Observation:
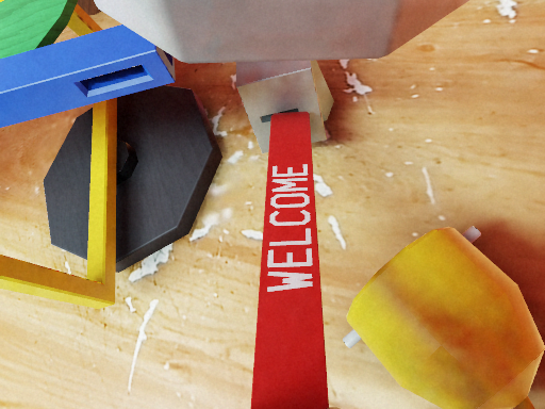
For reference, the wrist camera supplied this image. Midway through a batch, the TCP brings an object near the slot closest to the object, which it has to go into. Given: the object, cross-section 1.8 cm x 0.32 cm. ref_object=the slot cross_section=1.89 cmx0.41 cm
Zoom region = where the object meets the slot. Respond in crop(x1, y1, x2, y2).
crop(190, 80, 380, 270)
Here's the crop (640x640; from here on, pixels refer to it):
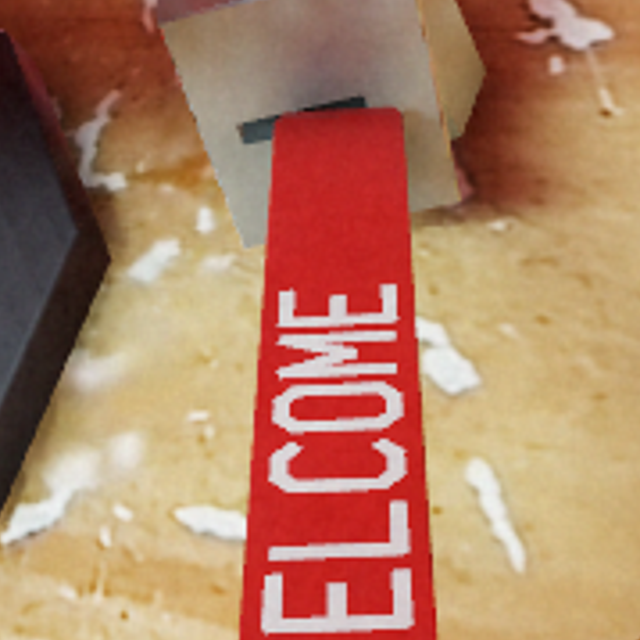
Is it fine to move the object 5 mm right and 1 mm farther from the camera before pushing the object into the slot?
Not yet. That move goes the wrong way. Tilt the object's rear end 4 deg right and 12 deg farther from the camera, pivoting on its leading end. Turn it 9 deg counterclockwise, as seen from its rear end. Shift the object 5 mm left and 1 mm farther from the camera. Then slide it straight in.
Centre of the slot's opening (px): (302, 120)
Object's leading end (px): (339, 113)
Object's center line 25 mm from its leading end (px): (338, 206)
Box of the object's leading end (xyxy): [279, 102, 398, 123]
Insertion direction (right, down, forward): [-0.05, -0.78, 0.62]
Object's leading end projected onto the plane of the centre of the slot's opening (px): (338, 110)
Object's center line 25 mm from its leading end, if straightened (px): (353, 237)
